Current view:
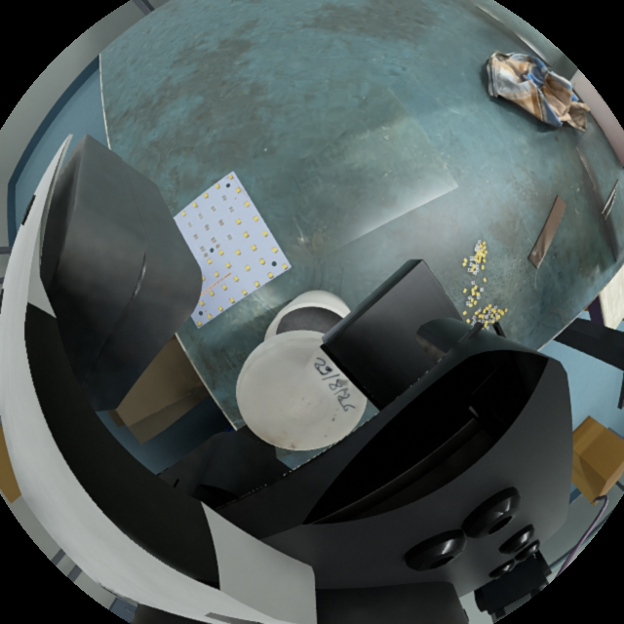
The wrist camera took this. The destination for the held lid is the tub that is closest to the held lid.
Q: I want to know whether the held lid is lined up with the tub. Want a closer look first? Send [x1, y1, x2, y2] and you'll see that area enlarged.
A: [160, 260, 400, 500]
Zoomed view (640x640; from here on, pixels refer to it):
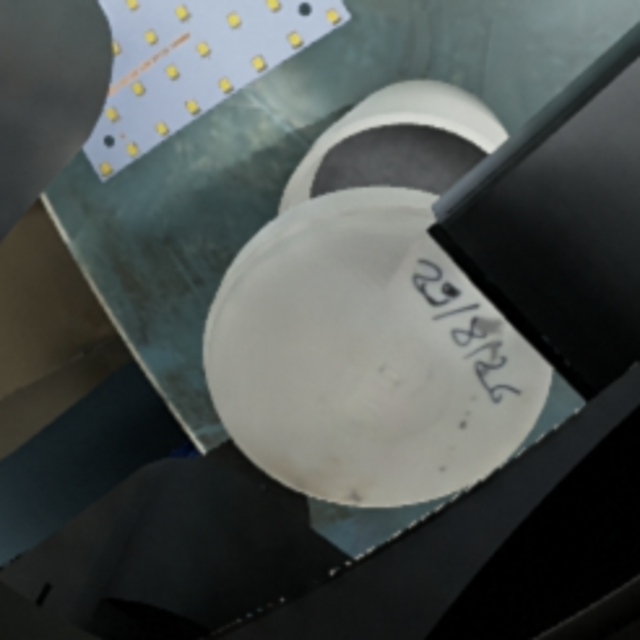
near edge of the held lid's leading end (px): (414, 187)

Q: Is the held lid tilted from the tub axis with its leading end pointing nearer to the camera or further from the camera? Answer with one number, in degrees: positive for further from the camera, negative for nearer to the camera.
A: -2

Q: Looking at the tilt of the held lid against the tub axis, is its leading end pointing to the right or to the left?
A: left

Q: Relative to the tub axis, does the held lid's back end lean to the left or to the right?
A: right

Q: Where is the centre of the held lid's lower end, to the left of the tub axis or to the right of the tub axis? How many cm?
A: left, 0.11 cm

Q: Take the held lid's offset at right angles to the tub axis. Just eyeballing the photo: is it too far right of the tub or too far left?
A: It's too far left.

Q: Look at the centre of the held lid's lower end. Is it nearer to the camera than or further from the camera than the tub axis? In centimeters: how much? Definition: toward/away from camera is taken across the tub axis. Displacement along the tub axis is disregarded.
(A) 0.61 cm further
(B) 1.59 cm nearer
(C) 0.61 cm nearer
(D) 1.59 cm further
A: D

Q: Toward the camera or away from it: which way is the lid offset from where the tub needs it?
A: Away
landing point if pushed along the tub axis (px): (384, 315)
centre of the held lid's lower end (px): (378, 340)
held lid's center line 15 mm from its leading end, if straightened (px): (369, 380)
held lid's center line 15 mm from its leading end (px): (381, 385)
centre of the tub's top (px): (406, 246)
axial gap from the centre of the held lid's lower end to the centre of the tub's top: 1.16 cm
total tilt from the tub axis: 9 deg
